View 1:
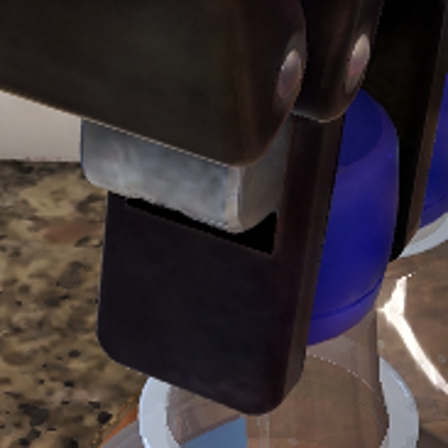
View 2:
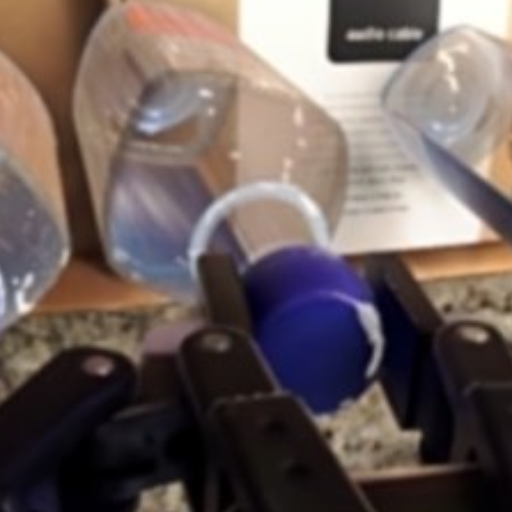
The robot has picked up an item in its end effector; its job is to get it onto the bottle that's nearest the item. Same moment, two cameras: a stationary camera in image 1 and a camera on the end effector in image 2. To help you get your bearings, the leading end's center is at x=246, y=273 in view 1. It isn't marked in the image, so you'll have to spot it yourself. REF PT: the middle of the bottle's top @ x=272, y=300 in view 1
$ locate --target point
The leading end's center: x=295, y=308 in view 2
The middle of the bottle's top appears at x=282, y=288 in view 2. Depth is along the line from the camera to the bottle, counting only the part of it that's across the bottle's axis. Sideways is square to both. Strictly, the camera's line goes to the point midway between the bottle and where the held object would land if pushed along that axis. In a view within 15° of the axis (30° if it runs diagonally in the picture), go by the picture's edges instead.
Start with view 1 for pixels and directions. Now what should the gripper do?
Tilt the item's tail end 7 degrees left and 4 degrees closer to the camera, pivoting on its leading end. Shift the item 2.9 mm right. Then slide it straight on.
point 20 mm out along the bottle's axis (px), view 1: x=268, y=163
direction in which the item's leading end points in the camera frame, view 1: [0.02, 0.86, 0.52]
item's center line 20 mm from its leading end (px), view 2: x=316, y=354
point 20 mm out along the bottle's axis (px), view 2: x=313, y=338
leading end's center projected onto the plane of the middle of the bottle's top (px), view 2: x=289, y=297
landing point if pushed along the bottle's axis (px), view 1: x=247, y=302
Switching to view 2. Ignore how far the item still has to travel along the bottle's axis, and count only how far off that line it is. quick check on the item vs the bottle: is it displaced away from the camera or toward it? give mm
away from the camera, 2.9 mm
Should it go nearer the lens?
Yes
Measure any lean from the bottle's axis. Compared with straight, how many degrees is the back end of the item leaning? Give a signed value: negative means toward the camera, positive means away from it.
-8°
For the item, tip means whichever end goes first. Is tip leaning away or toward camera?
away
